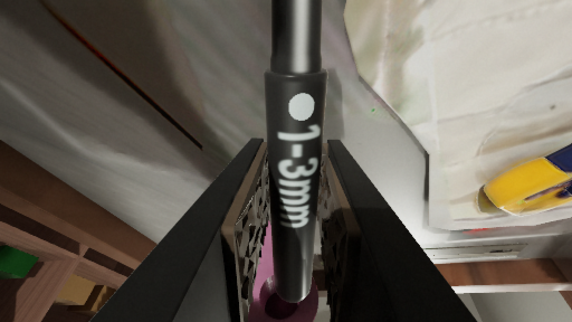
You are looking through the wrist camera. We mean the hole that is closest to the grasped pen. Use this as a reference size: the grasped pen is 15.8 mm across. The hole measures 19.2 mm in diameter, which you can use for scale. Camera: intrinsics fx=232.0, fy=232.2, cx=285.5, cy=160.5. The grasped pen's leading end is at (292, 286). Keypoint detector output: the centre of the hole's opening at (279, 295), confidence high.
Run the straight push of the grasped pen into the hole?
No. Swing the grasped pen's tail end 16.1° toward the bottom of the picture, pivoting on its leading end. Shift the grasped pen 6 mm to the left. Then guide it straight in.
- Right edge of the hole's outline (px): (300, 295)
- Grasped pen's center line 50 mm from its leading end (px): (293, 194)
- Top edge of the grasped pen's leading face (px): (292, 270)
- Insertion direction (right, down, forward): [0.01, 0.70, 0.72]
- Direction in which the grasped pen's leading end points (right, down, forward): [0.00, 0.87, 0.50]
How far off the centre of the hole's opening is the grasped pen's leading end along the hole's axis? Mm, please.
Can't tell exactly when looking along the axis: probably 10 to 24 mm. A look from the side would settle it.
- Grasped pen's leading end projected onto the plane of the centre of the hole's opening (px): (292, 294)
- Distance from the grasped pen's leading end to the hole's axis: 6 mm
